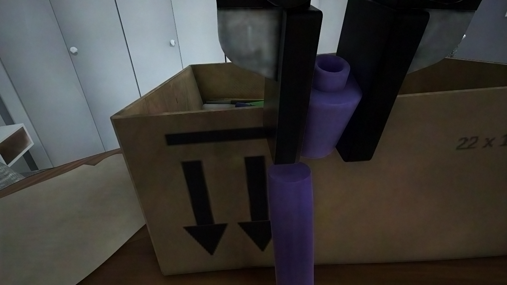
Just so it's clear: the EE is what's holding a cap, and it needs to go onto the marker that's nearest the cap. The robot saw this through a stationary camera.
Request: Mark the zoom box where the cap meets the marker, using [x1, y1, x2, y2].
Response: [210, 50, 430, 270]
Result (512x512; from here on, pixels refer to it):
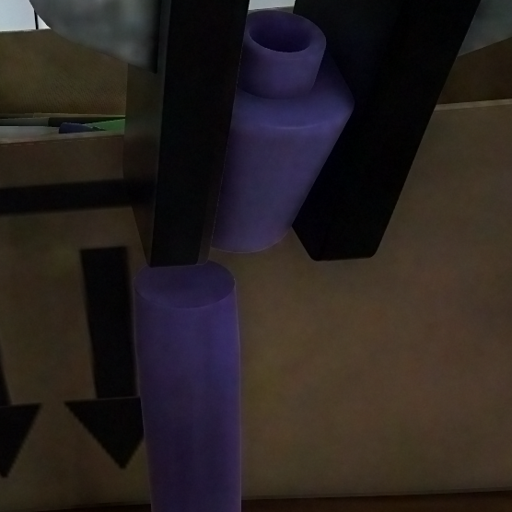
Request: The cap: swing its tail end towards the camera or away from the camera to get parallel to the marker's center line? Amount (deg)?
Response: 24° away
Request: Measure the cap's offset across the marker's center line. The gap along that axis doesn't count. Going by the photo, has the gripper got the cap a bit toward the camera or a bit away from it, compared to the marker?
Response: A bit toward the camera, 7.1 mm.
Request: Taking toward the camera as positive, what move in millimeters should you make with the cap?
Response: -7.1 mm
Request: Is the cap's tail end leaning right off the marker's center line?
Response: Yes
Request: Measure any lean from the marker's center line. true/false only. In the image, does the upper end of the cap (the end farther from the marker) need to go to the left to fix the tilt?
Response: true
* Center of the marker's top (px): (183, 279)
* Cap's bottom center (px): (230, 207)
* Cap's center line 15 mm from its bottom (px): (257, 118)
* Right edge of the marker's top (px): (236, 280)
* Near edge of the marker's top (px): (182, 308)
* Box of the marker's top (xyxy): [133, 255, 235, 307]
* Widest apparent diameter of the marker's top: 102 px
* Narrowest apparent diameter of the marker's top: 52 px
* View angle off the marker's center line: 59°
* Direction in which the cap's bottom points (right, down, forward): [-0.03, 0.65, 0.76]
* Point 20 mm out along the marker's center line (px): (180, 156)
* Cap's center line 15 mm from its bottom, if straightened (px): (231, 93)
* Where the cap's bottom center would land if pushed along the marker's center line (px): (228, 305)
